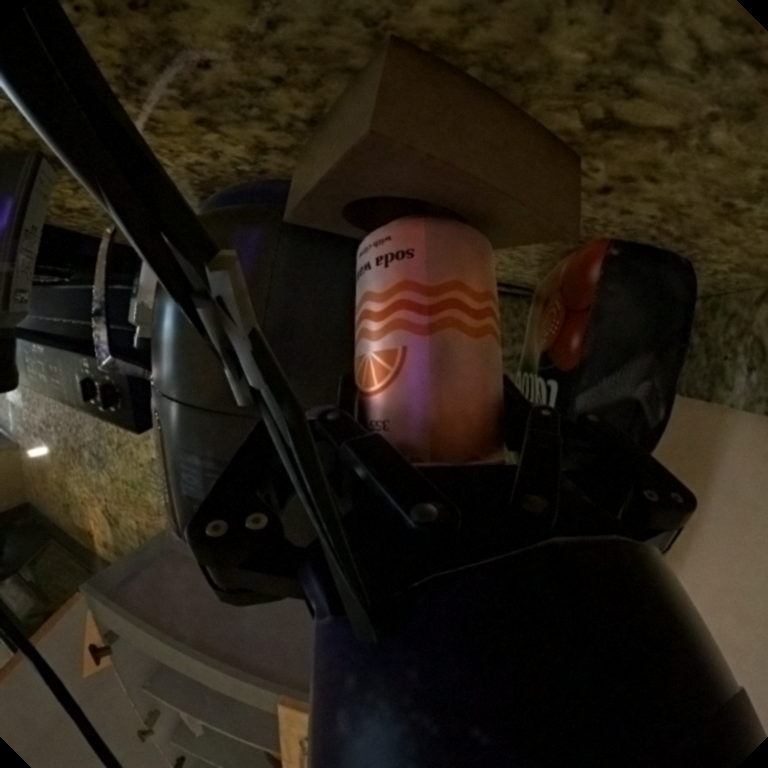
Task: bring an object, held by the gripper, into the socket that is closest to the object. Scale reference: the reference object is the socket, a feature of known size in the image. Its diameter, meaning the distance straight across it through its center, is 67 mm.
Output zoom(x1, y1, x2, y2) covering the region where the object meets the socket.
zoom(250, 130, 680, 560)
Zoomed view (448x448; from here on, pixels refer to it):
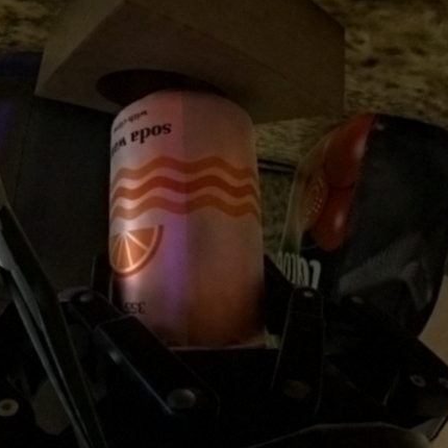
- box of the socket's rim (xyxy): [95, 69, 233, 118]
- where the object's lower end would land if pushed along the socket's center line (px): [183, 99]
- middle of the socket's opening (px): [163, 97]

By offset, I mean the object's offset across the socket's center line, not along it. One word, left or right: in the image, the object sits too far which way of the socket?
right

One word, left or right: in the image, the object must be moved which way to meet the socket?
left
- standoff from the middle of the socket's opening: 7.0 mm
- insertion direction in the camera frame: [0.15, -0.98, -0.12]
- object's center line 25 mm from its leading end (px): [183, 160]

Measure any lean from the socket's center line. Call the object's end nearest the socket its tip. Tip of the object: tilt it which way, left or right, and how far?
9° to the right

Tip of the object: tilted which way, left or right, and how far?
9° to the left

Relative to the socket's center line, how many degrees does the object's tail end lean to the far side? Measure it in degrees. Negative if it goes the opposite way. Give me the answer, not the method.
-13

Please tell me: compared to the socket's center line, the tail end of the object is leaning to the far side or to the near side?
near side
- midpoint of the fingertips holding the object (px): [181, 268]
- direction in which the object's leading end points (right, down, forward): [0.00, -0.99, 0.11]
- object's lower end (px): [181, 112]
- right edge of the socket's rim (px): [231, 108]
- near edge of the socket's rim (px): [165, 70]
